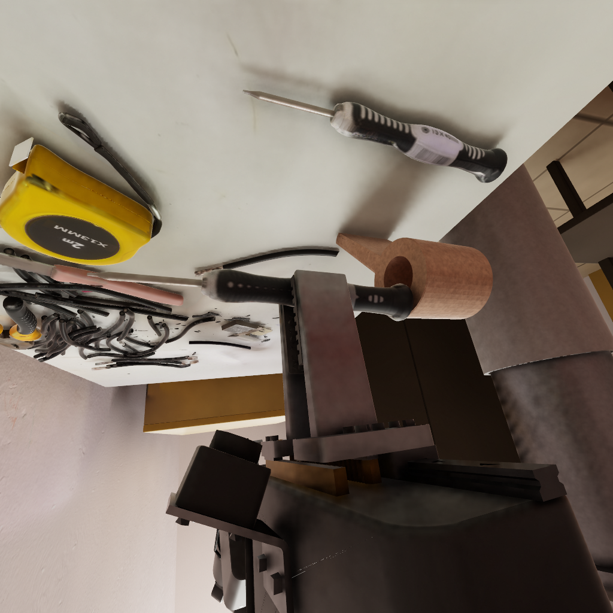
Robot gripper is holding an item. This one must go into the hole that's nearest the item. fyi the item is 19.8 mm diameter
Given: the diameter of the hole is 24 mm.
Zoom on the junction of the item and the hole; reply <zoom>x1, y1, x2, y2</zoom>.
<zoom>320, 230, 470, 380</zoom>
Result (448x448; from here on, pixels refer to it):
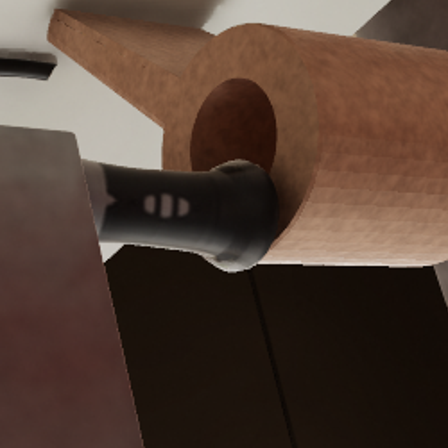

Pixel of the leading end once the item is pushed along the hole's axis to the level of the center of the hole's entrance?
(250, 217)

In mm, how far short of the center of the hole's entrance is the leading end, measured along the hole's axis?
1 mm

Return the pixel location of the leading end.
(246, 216)

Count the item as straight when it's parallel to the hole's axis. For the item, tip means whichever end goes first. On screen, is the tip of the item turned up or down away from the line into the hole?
down

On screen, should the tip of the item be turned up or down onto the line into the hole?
up

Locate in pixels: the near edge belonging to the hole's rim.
(276, 144)

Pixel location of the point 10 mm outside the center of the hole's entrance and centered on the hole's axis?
(185, 139)

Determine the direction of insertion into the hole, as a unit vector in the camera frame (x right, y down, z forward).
[0.92, 0.03, 0.38]

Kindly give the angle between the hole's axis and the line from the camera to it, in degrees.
51°

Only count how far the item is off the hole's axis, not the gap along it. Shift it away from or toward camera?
Away

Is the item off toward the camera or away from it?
toward

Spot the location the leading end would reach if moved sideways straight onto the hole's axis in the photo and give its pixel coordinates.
(227, 143)

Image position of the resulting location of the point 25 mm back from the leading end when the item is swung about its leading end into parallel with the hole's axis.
(126, 211)

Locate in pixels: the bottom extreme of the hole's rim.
(224, 208)

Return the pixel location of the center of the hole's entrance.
(230, 143)

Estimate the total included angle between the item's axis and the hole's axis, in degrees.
3°
